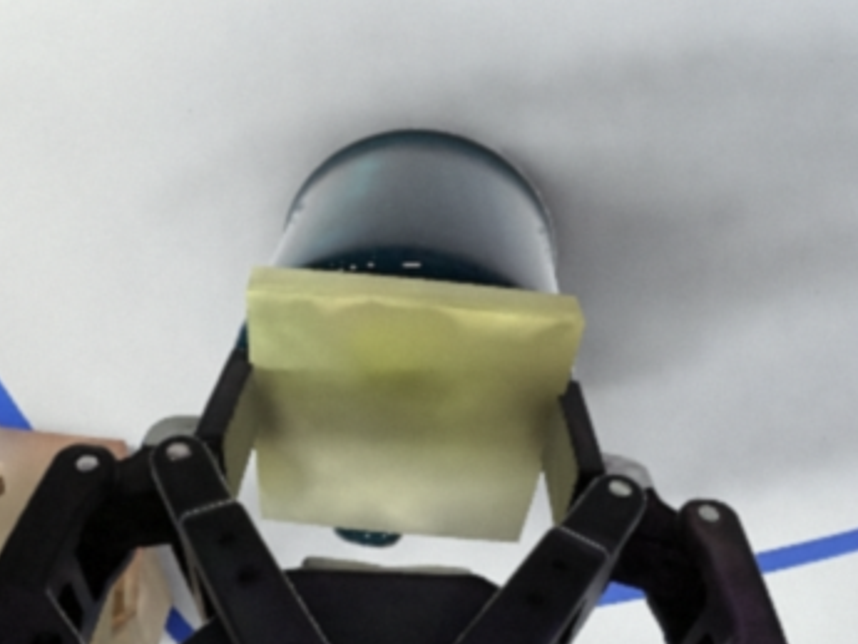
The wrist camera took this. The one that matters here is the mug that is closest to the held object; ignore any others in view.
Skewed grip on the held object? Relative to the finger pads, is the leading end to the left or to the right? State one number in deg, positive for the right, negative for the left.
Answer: 1

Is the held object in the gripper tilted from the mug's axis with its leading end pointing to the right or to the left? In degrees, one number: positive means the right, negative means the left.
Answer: 0
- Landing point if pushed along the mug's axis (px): (400,401)

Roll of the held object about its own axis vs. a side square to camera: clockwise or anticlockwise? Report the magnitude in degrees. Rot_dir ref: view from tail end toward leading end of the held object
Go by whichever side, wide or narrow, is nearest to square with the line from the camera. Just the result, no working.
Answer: 0°
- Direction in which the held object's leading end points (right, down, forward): [0.02, -0.62, 0.78]
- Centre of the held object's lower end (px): (399,407)

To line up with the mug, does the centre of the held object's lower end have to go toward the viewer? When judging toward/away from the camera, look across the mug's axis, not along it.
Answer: No

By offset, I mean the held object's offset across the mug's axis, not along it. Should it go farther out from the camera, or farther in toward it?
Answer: Farther out from the camera, 4.4 mm.
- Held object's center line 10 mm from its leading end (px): (396,432)
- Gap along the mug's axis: 2.5 mm
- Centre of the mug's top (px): (398,413)
